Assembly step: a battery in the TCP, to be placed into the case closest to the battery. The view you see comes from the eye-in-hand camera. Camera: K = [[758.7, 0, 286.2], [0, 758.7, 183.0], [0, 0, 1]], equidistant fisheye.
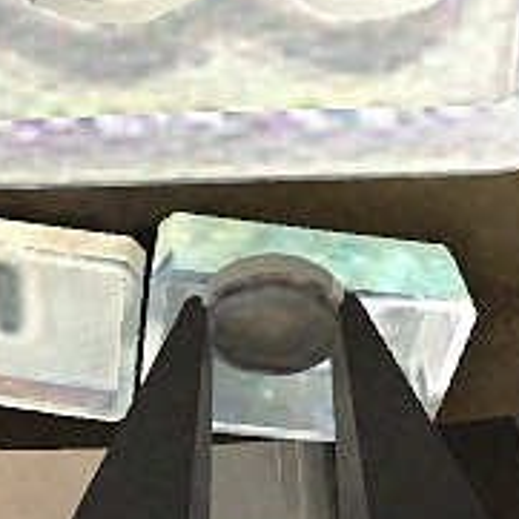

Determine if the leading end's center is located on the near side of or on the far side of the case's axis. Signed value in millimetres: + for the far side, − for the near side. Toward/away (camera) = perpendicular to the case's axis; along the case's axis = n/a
-8
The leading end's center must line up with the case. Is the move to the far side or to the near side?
Far side
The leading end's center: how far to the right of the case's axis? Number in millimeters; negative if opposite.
-2
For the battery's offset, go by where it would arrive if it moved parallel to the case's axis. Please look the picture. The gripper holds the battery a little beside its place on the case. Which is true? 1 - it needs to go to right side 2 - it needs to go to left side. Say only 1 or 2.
1
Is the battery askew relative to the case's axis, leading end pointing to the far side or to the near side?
Near side
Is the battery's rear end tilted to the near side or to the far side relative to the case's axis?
Far side
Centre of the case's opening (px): [302, 368]
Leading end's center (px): [272, 301]
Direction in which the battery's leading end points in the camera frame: [-0.03, -0.59, 0.81]
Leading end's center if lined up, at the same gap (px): [303, 378]
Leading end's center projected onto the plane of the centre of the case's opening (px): [271, 292]
